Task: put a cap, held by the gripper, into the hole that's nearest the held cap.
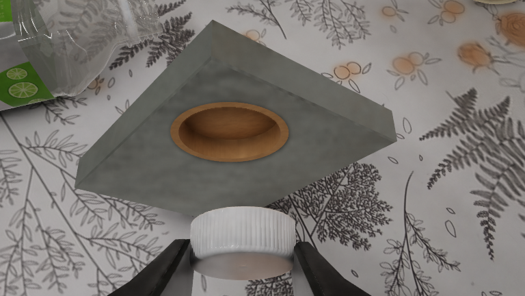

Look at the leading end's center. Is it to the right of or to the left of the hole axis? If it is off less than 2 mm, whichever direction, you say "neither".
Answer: Right

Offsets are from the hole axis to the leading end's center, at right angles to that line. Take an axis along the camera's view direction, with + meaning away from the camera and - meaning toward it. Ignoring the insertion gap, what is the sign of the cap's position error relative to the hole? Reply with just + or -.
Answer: +

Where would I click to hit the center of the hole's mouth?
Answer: (230, 135)

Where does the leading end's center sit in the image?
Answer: (243, 226)

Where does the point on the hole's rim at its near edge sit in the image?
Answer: (229, 106)

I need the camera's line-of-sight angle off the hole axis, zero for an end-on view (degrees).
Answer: 60°

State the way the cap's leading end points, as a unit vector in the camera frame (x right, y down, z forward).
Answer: [-0.02, -0.87, 0.50]

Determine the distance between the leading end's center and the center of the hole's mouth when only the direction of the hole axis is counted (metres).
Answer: 0.0284 m

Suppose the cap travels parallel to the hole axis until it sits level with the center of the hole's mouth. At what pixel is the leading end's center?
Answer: (243, 147)

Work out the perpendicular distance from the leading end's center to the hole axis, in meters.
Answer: 0.0094 m
